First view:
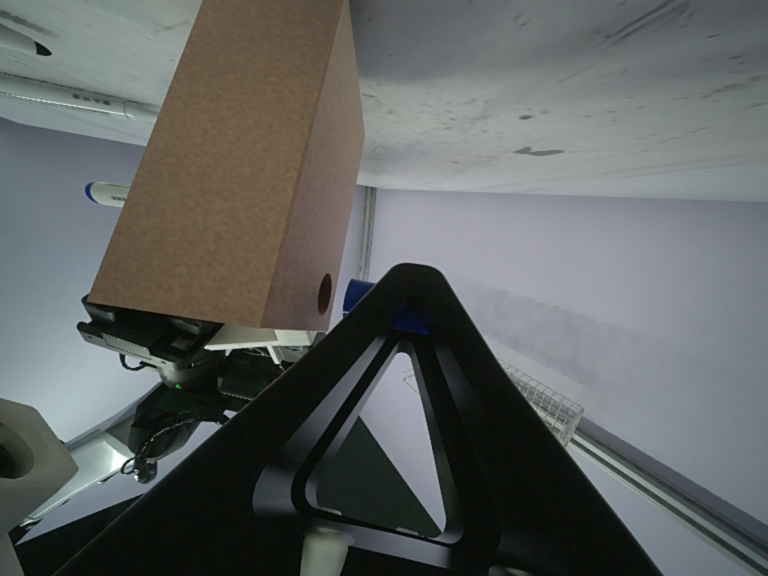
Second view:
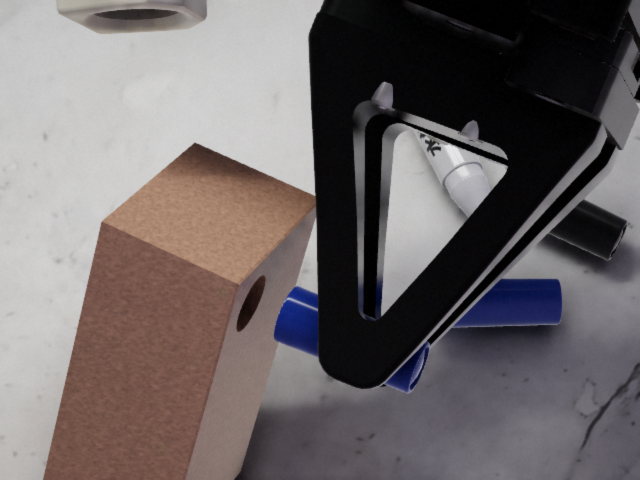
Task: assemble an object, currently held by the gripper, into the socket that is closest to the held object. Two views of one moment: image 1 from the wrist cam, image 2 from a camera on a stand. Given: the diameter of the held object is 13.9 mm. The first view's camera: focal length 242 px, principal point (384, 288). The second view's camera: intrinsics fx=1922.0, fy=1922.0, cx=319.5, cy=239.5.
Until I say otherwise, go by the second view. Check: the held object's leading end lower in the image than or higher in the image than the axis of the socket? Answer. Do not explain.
higher
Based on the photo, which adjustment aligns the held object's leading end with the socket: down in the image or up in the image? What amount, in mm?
down, 1.4 mm
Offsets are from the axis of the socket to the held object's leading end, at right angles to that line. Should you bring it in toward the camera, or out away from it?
In toward the camera
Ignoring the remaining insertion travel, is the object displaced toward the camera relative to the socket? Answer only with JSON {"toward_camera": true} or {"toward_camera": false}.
{"toward_camera": false}
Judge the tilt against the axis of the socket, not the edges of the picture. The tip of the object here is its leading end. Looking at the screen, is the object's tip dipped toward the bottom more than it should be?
Yes
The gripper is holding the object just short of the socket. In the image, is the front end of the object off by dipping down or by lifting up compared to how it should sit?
down
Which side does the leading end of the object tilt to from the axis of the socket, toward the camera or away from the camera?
away
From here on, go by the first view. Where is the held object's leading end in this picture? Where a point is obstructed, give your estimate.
(348, 298)
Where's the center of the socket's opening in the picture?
(325, 294)
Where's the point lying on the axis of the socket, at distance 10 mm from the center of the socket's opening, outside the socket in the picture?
(354, 298)
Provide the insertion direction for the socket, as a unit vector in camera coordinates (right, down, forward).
[-0.99, -0.14, 0.05]
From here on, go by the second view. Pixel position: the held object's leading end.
(286, 313)
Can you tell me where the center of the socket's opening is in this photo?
(251, 303)
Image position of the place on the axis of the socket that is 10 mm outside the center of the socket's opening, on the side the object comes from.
(288, 321)
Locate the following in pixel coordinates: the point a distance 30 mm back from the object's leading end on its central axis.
(403, 361)
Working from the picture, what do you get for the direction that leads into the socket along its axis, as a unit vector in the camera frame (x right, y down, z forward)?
[-0.89, -0.40, 0.21]
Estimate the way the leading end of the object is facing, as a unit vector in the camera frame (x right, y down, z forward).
[-0.90, -0.36, 0.24]
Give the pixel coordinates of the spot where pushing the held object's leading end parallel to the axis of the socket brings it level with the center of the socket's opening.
(254, 298)
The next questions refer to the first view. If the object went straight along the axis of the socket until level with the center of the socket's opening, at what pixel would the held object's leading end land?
(323, 295)
